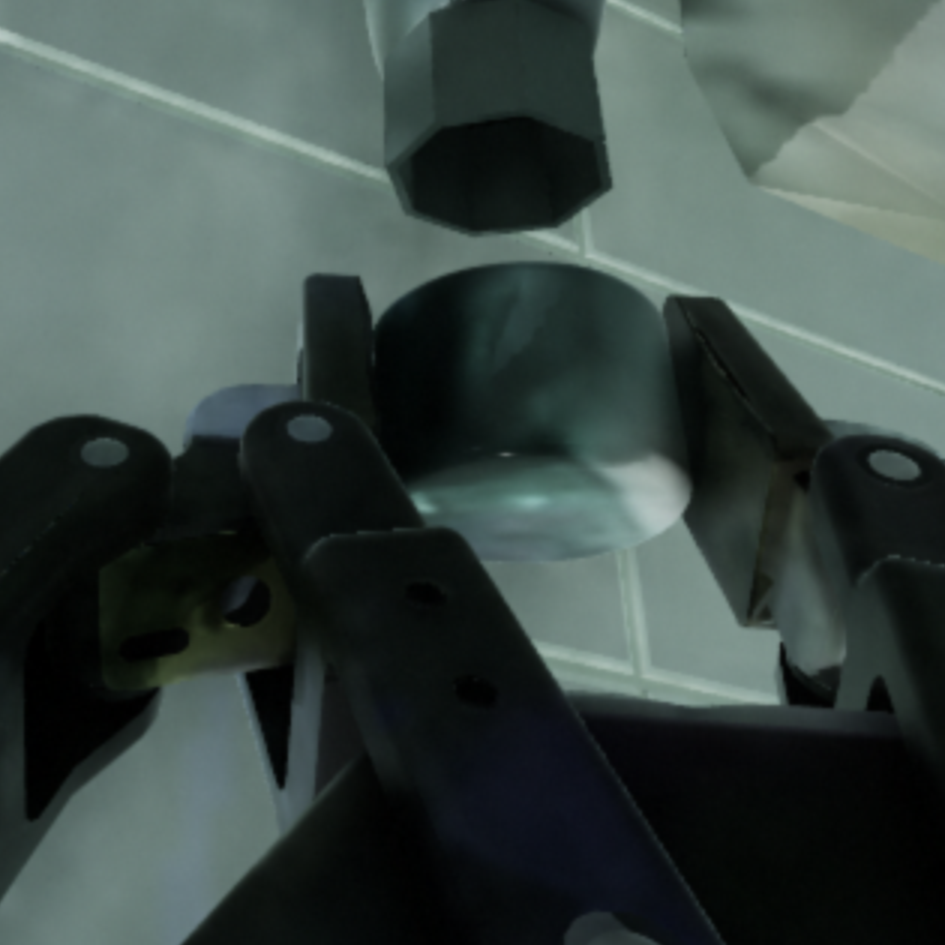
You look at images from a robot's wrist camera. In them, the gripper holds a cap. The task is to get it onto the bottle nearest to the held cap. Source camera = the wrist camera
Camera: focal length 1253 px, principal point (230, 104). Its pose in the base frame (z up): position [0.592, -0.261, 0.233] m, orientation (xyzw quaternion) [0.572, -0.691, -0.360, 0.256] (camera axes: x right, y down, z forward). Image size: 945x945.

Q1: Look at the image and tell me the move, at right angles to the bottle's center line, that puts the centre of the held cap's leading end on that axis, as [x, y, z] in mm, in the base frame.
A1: [-2.5, 0.0, 0.0]
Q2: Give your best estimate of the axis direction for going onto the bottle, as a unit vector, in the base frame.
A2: [0.00, 0.00, -1.00]
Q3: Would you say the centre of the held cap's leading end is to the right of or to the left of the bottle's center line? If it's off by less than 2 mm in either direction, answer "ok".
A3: ok
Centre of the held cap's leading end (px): (513, 329)
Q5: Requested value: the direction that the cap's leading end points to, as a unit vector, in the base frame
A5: [0.00, 0.01, -1.00]
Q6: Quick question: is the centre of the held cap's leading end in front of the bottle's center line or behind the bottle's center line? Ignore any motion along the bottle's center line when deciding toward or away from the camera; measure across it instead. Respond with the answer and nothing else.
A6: In front
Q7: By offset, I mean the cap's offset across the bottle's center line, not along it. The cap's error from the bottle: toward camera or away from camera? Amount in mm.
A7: Toward camera, 2.5 mm.
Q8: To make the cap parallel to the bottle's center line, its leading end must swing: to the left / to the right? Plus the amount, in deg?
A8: 0°
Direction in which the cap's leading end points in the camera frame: [0.05, -0.79, 0.61]
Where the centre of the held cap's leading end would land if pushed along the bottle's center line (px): (499, 167)
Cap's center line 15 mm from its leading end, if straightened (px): (523, 444)
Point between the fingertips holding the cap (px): (503, 347)
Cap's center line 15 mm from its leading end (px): (524, 444)
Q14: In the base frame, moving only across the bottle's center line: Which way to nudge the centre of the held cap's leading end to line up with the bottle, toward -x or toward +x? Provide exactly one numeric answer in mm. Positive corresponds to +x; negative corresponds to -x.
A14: -2.5
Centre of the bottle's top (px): (500, 178)
